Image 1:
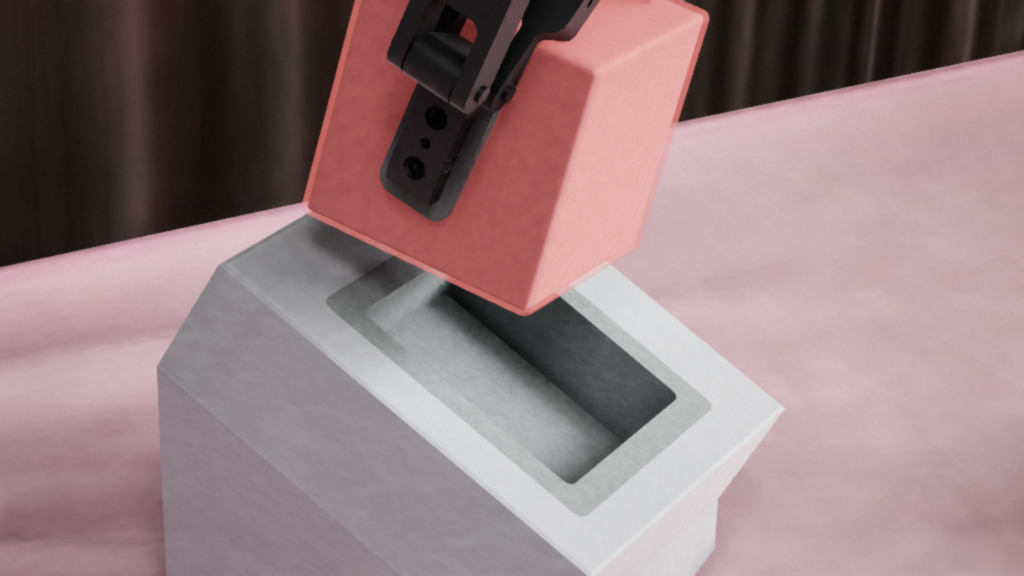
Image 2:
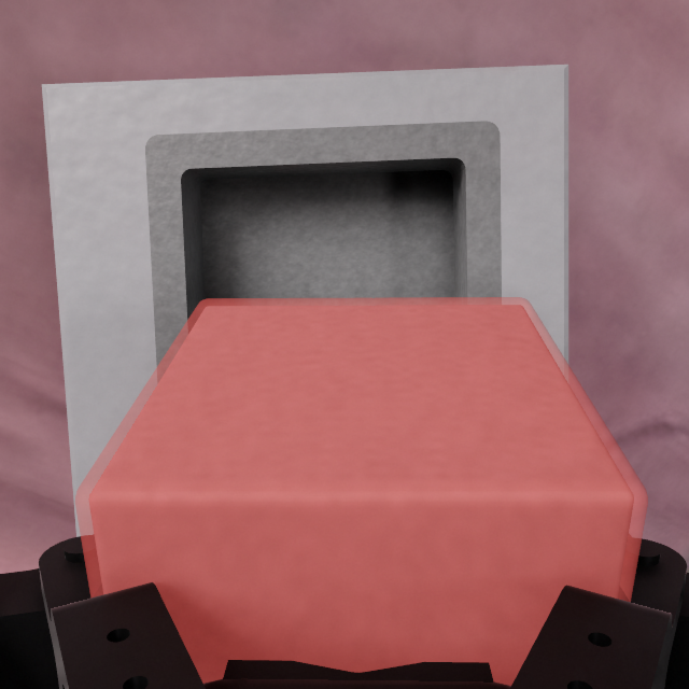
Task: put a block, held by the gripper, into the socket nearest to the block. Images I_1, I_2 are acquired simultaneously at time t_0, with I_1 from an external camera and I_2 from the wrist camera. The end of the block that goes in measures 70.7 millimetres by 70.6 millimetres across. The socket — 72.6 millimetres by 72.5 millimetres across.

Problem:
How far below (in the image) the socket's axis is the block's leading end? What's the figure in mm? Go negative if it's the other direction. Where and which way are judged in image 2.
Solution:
+29

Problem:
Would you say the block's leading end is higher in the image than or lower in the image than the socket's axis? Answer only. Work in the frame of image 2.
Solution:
Lower

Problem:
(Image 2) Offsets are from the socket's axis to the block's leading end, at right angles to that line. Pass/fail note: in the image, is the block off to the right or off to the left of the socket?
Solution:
Off to the right

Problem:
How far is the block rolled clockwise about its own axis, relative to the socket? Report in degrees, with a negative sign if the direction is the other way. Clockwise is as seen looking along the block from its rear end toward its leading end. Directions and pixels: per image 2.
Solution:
+2

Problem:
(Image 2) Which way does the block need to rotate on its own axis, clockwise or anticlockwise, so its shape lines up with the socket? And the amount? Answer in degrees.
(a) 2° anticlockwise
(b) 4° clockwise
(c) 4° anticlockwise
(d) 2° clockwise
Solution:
a

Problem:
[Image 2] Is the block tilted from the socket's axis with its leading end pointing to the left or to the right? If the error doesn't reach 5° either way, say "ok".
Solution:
ok

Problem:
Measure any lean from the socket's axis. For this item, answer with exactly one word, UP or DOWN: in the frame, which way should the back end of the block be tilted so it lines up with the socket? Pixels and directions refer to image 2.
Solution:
UP

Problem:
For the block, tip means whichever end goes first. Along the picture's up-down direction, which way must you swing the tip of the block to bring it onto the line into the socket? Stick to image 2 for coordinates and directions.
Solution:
Downward
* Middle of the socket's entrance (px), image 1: (525, 355)
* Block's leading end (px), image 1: (473, 230)
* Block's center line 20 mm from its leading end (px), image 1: (491, 164)
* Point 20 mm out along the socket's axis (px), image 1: (561, 302)
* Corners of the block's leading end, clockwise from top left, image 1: (296, 211), (424, 148), (642, 249), (525, 320)
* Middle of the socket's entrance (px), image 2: (326, 306)
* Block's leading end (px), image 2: (361, 440)
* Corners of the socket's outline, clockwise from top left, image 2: (177, 167), (465, 157), (469, 440), (194, 448)
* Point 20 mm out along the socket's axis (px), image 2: (323, 311)
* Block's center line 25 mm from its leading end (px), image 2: (361, 506)
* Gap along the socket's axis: 24 mm
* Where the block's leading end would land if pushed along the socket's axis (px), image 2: (360, 418)
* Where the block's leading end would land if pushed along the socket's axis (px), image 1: (430, 295)

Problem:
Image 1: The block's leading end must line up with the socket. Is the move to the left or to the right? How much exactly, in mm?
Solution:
30 mm right

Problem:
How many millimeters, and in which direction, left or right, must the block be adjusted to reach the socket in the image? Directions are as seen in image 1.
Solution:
30 mm, right
